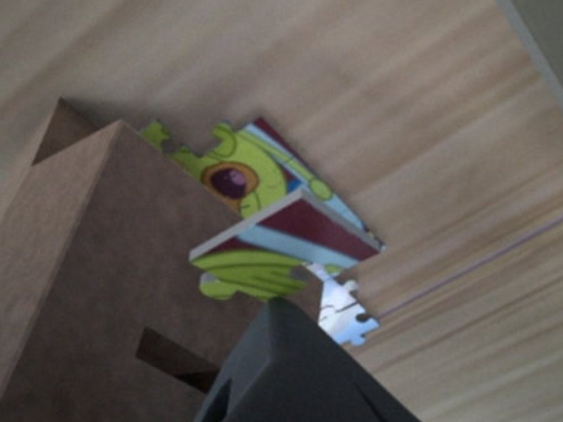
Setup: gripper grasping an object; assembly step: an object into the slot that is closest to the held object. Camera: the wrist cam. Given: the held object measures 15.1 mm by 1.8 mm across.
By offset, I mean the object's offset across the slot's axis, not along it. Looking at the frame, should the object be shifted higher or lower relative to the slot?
Lower
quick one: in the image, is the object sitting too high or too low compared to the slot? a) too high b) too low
a
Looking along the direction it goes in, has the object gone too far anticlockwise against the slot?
Yes
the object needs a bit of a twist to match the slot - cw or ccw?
cw
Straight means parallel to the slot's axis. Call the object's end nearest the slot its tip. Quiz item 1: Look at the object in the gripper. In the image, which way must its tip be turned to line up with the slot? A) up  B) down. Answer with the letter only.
A
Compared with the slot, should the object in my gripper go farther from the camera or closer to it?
It should go farther from the camera.
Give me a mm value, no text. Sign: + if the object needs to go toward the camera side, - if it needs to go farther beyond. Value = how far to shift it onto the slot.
-6
